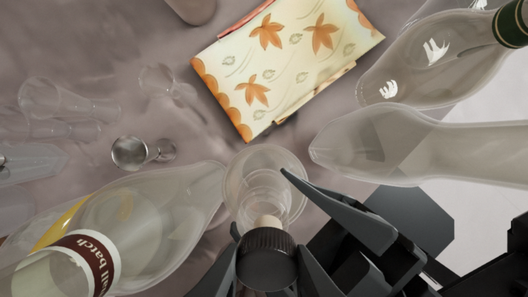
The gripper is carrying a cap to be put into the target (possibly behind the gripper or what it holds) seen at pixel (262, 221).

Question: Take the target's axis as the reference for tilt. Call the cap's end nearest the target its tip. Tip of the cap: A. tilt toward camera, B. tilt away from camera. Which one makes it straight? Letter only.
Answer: B
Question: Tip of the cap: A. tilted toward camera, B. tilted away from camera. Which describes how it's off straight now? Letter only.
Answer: A
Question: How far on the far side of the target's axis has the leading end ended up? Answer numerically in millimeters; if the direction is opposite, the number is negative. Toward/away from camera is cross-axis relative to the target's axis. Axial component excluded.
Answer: -0.2
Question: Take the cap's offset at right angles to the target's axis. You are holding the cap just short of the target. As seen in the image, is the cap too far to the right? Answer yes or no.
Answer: Yes
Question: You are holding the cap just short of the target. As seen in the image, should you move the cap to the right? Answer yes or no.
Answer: No
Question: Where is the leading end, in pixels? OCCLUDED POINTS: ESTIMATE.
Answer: (267, 224)
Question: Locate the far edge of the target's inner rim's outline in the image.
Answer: (261, 241)
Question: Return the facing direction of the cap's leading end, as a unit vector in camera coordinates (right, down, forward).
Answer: [0.03, -0.42, 0.91]
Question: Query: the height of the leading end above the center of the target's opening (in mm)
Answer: 5.2 mm
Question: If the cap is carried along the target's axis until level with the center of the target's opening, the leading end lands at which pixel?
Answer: (267, 221)
